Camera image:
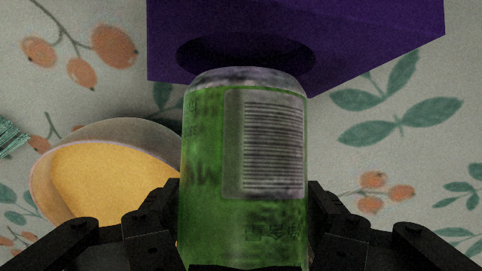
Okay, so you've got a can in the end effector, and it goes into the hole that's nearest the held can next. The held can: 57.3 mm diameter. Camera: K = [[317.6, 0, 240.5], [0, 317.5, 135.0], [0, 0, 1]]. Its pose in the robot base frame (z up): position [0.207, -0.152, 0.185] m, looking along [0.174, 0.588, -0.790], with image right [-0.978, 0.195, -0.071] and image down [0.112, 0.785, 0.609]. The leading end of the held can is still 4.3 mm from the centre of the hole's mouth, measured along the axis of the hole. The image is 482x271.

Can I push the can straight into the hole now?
No. Shift the can 15.1 mm toward the viewer. Then guide it straight in.
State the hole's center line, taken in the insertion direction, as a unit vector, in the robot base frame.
[-0.12, -0.69, -0.71]
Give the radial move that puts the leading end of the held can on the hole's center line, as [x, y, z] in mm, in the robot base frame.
[-2.3, -10.5, 10.6]
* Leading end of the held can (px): [245, 83]
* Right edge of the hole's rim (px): [314, 65]
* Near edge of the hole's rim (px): [246, 31]
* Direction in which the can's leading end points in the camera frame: [0.02, -0.99, 0.13]
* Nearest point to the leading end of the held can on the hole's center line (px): [245, 73]
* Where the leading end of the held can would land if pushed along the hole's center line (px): [246, 74]
